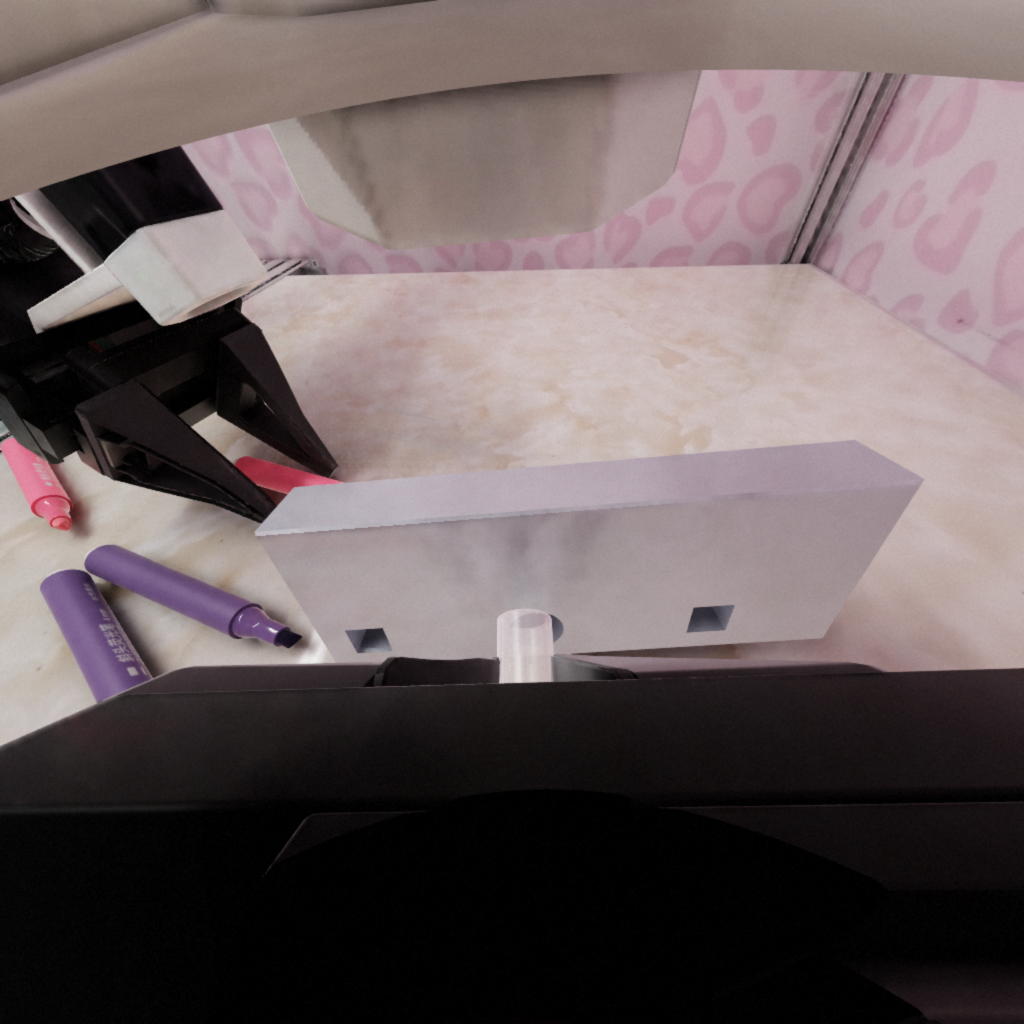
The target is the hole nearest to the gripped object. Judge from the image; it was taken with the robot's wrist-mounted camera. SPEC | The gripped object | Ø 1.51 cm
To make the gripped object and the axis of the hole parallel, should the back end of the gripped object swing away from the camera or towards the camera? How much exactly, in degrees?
towards, 15.8°
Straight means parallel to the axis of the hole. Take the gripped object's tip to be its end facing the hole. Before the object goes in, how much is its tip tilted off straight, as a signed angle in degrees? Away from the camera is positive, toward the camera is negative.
-15.8°
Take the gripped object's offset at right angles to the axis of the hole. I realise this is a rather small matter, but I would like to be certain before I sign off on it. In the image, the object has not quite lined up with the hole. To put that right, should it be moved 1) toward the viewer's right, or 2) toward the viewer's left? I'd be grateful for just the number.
1
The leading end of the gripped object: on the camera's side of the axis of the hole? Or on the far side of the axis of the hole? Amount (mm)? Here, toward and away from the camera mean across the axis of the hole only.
camera's side, 11.8 mm
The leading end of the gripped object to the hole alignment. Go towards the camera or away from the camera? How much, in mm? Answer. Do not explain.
away, 11.8 mm
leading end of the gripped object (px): [524, 619]
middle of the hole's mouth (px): [536, 630]
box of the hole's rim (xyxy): [509, 612, 563, 646]
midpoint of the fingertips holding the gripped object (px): [526, 687]
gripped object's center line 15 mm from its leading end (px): [526, 676]
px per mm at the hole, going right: 3.3
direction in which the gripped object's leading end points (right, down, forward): [-0.01, -0.78, 0.62]
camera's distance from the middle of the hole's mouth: 12.0 cm
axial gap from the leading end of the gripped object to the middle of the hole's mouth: 5.1 mm
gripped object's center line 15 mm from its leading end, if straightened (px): [526, 669]
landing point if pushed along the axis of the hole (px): [523, 605]
